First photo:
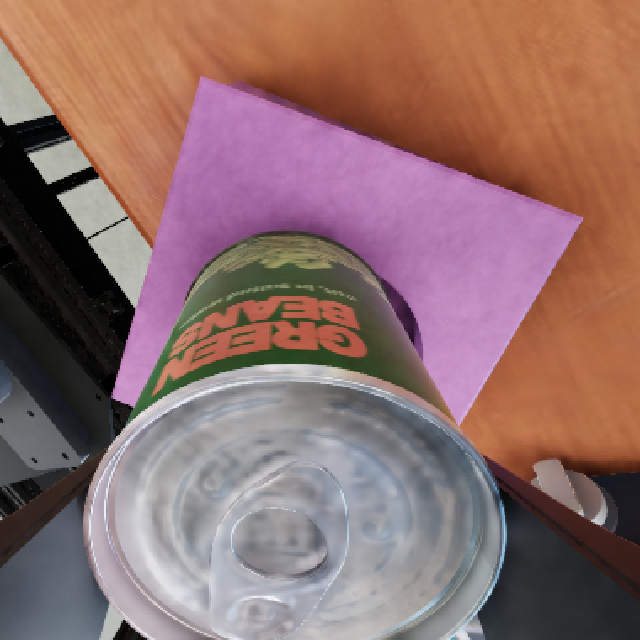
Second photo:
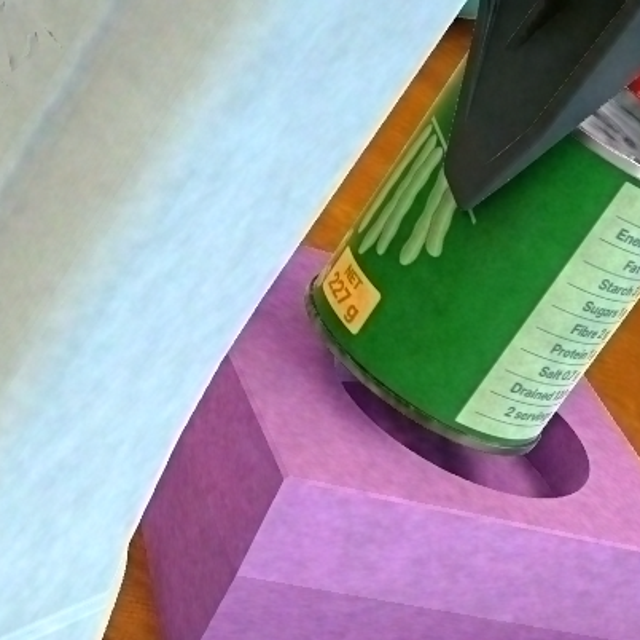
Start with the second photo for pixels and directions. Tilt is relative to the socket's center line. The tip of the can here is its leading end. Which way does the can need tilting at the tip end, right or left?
Right
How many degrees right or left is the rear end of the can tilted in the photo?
7° right.
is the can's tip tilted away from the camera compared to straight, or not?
no
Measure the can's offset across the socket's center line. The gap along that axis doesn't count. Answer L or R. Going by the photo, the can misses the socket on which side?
L
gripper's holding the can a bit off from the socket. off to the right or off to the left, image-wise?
to the left
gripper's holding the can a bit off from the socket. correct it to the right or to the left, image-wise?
to the right
